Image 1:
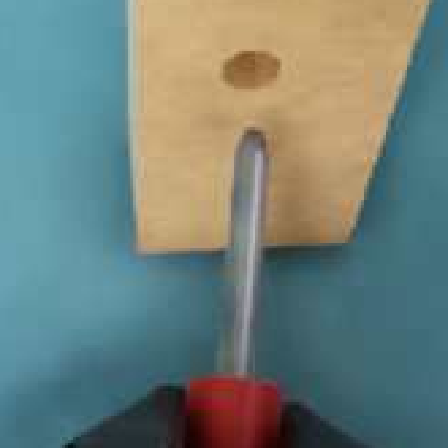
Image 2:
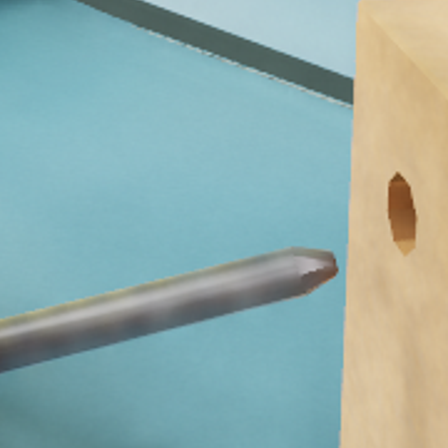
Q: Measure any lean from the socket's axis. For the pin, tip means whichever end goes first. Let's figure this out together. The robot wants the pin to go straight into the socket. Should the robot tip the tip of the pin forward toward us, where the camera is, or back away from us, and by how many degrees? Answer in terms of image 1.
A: Back away from us, 13 degrees.
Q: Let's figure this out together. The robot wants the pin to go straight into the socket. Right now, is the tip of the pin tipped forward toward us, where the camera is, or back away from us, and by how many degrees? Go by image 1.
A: Forward toward us, 13 degrees.
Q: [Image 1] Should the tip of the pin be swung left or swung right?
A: It should be swung left.
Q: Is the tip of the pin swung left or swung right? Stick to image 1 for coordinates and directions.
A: It's swung right.
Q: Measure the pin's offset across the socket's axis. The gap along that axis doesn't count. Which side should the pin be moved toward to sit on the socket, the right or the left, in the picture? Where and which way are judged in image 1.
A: right
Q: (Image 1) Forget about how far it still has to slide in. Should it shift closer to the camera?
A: Yes
